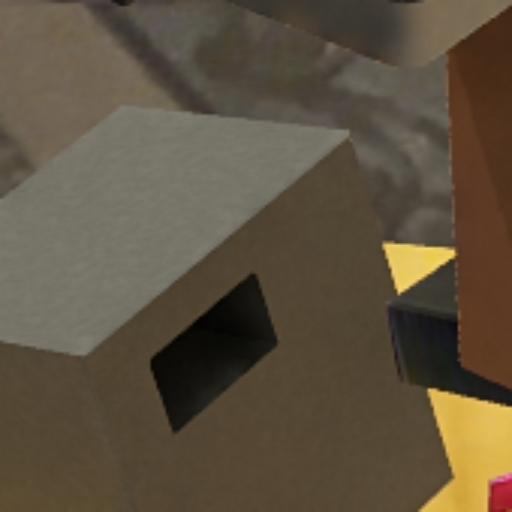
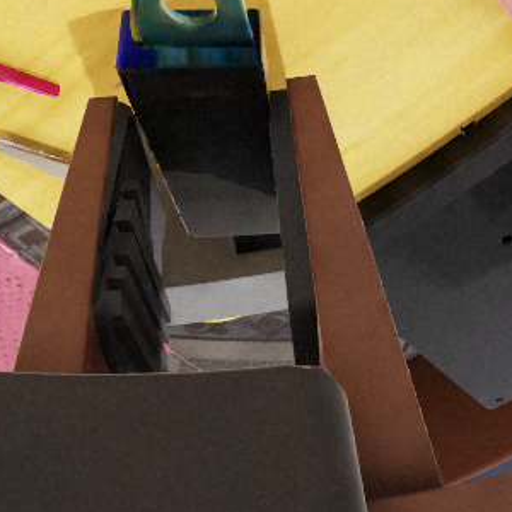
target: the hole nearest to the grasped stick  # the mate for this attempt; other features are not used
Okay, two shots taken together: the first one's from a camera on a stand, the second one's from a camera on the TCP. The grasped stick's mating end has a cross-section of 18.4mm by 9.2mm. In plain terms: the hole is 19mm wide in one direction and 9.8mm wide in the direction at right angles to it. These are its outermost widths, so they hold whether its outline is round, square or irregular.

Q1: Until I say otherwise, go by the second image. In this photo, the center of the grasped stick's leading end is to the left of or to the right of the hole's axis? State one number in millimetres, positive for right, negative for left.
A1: -5.9
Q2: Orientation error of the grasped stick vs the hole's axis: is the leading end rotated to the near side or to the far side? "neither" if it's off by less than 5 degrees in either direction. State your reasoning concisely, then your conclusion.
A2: If it were straight, the grasped stick would be seen about 22° from end-on
It's seen about 25° from end-on
Its tail end leans 25 - 22 = 3° to the far side, so its leading end points to the near side
Answer: neither
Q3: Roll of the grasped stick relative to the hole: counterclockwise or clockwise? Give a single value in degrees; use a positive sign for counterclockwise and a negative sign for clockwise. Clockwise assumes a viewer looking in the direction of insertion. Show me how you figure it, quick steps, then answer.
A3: Across its leading end, its midline runs from (189, 217) to (285, 211)
Matched to the hole, that would run from (189, 222) to (285, 206)
So it's rolled about 7° clockwise
Answer: -7
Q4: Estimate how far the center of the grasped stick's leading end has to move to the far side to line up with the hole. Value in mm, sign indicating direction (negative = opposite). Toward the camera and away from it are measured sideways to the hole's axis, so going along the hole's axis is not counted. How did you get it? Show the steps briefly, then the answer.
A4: The second image: leading end at (237, 214), hole at (270, 229)
The first image: leading end at (442, 304), hole at (214, 352)
Let g be the gap along the axis, d the offset away from the second image's camera, and s the offset to the right in the second image
s ≈ -5.9 mm
In the second image it looks 3.7 mm out along the axis: 0.35 g + 0.94 d + 0.05 s = 3.7
In the first image it looks 22.4 mm out along the axis: 0.75 g + 0.44 d - 0.49 s = 22.4
Solving: g = 30.1 mm, d = -7.0 mm
Answer: 7.0
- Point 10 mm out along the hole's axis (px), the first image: (283, 364)
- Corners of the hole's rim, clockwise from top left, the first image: (148, 360), (255, 269), (279, 344), (173, 435)
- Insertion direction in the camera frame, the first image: [-0.68, -0.09, 0.73]
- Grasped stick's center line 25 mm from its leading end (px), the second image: (221, 149)
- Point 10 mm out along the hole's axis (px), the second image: (267, 213)
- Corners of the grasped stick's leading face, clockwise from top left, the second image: (190, 195), (284, 190), (286, 234), (188, 239)
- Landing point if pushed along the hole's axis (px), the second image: (250, 261)
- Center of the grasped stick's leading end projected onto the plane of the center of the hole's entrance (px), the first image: (226, 271)
